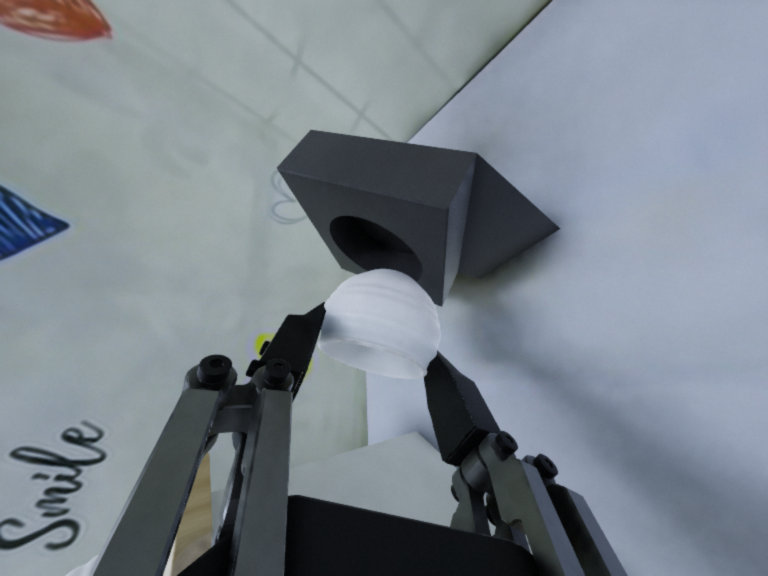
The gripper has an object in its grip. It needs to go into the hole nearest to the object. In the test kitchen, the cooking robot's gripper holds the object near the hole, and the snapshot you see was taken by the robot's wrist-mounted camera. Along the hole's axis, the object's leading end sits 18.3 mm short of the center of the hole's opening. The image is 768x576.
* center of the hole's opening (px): (374, 254)
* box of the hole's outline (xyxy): [329, 216, 422, 283]
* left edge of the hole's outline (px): (329, 228)
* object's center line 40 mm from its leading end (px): (373, 352)
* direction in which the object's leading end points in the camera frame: [0.24, -0.84, 0.49]
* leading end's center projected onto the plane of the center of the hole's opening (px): (405, 259)
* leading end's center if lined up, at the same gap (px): (361, 277)
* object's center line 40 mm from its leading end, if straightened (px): (357, 348)

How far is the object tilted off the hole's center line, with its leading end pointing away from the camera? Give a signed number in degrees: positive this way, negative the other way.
11

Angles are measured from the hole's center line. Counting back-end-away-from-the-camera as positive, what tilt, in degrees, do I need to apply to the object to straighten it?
11 degrees

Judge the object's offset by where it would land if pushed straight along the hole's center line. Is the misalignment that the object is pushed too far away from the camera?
No

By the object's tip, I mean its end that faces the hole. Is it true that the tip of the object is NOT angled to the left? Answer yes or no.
no

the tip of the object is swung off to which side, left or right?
left
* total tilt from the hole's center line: 15°
